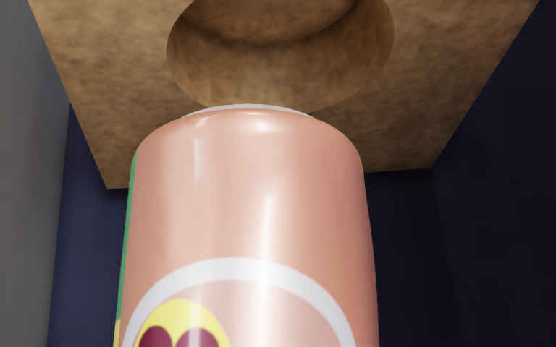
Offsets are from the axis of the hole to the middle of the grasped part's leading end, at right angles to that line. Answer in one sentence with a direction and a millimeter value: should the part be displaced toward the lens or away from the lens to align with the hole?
It should be displaced 5.9 mm toward the lens.

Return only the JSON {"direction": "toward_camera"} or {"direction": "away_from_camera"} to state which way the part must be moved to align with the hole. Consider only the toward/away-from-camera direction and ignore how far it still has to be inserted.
{"direction": "toward_camera"}

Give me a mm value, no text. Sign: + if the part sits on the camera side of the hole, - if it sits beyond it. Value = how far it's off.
-5.9

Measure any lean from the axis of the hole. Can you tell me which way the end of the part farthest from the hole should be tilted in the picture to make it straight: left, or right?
Right

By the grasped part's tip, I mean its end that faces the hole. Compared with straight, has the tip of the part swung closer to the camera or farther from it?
closer

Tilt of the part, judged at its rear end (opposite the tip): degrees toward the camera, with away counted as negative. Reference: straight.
-5°

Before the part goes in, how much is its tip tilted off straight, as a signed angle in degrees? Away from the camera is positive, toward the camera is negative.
-5°

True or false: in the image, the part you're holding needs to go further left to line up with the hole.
False

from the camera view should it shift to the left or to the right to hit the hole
to the right

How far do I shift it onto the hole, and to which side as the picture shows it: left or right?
13.1 mm to the right
